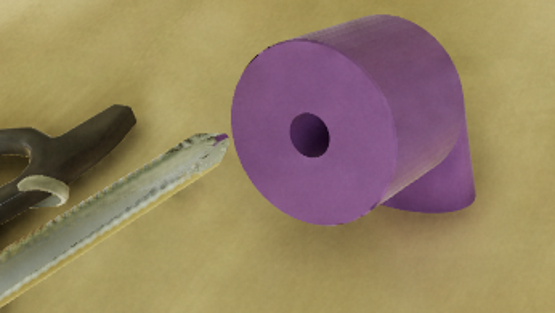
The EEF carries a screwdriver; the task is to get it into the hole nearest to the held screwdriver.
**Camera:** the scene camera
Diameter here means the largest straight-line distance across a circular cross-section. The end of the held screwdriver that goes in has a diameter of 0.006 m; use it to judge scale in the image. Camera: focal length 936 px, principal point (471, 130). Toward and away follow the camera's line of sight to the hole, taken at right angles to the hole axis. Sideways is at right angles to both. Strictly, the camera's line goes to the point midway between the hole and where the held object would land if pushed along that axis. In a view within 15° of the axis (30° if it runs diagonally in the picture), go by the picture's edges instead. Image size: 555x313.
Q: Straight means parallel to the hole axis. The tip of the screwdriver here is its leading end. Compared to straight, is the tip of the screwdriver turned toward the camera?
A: Yes
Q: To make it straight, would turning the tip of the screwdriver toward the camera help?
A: No
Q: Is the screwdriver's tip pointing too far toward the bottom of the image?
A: No
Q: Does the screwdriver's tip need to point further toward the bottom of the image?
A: Yes
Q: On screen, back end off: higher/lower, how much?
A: Lower, 7°
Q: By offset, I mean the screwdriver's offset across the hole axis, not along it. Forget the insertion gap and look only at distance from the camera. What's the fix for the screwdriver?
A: Move it toward the camera.
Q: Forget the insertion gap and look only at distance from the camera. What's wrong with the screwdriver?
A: Too far from the camera.
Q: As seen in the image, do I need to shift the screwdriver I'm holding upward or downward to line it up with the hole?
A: downward
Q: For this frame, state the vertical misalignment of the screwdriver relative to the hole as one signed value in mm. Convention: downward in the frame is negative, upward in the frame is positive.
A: +5.4 mm
